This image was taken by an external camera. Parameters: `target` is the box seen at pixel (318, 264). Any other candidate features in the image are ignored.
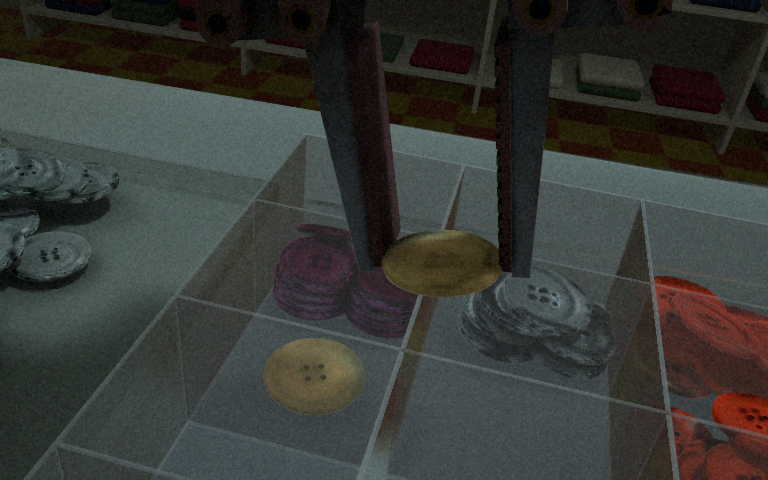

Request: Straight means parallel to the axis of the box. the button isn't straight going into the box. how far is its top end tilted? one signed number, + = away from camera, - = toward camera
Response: +6°
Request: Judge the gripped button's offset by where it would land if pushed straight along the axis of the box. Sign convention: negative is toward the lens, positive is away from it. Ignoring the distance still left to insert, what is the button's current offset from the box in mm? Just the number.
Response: -5.7
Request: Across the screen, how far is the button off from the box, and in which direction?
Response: 31.4 mm to the right
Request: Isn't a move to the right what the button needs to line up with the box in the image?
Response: No
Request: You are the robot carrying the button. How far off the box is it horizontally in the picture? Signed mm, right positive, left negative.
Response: +31.4 mm
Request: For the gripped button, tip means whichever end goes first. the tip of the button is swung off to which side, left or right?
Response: right
